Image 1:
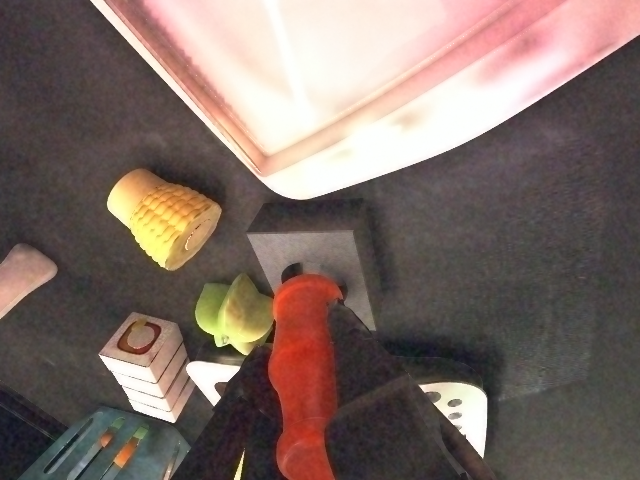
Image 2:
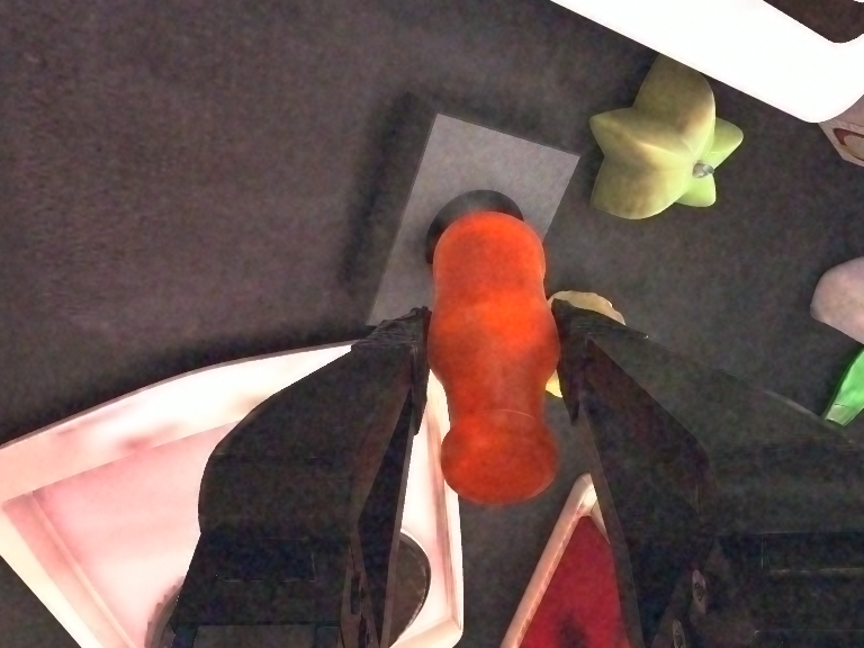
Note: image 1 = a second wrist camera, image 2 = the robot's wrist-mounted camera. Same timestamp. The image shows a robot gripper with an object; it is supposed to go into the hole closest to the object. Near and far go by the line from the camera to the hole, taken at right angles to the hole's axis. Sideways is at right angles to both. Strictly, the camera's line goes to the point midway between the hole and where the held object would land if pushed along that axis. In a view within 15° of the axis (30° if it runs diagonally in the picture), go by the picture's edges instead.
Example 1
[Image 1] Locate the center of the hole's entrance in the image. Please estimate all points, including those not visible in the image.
(314, 286)
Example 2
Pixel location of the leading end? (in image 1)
(308, 300)
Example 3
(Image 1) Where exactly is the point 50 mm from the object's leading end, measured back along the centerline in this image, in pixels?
(312, 391)
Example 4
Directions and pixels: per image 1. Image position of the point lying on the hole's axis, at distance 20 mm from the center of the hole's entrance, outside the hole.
(301, 321)
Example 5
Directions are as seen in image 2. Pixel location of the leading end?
(488, 256)
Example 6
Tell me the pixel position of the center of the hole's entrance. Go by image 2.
(475, 240)
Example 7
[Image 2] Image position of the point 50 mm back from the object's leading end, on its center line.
(495, 380)
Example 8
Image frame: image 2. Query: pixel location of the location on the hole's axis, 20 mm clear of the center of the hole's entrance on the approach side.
(507, 272)
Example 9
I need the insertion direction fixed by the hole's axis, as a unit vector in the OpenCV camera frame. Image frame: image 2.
[-0.36, -0.52, 0.77]
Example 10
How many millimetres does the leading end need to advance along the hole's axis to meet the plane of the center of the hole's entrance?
9.1 mm
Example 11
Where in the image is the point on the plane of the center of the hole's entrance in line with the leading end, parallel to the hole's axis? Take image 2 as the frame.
(474, 243)
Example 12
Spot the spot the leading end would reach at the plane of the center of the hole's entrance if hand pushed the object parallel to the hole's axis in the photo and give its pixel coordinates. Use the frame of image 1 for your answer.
(313, 285)
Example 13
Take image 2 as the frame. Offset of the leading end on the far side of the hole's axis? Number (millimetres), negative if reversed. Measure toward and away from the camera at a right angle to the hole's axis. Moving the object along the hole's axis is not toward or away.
0.2
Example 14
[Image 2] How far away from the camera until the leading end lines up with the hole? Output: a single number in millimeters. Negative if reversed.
-0.2
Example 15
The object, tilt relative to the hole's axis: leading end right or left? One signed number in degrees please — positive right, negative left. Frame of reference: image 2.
20
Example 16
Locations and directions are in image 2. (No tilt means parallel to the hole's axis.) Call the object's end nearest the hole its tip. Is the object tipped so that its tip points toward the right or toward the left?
Its tip points toward the right.
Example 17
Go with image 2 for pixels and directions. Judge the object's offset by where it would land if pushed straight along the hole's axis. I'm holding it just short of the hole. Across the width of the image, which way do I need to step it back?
To the right.
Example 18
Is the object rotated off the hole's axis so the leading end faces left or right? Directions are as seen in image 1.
Left
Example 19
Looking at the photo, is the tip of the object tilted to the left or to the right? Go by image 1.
To the left.
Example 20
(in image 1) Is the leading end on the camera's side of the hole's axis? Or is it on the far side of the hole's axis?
Camera's side
